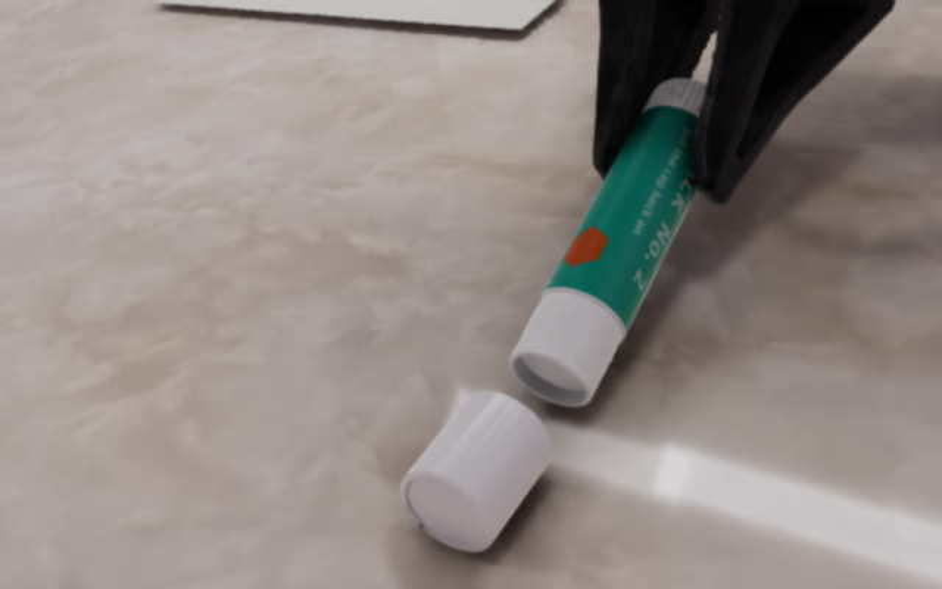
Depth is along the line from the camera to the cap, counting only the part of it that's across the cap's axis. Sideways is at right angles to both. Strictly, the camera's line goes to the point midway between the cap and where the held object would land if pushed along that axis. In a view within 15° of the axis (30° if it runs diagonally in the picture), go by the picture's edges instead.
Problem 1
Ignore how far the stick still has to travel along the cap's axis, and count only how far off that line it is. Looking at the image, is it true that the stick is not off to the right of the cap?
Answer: No

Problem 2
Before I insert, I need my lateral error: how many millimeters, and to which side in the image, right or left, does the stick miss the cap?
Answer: 1 mm, right

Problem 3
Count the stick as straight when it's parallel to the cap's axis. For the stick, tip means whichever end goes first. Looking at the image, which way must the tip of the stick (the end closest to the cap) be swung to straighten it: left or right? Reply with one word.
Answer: left

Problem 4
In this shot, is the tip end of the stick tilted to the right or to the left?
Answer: It's tilted to the right.

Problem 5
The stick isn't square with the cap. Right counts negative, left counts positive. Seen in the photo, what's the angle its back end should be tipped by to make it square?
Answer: -8°

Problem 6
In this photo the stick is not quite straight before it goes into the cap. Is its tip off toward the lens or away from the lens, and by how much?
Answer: Away from the lens, 13°

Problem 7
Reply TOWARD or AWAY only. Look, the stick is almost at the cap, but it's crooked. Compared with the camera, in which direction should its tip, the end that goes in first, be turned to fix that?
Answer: TOWARD
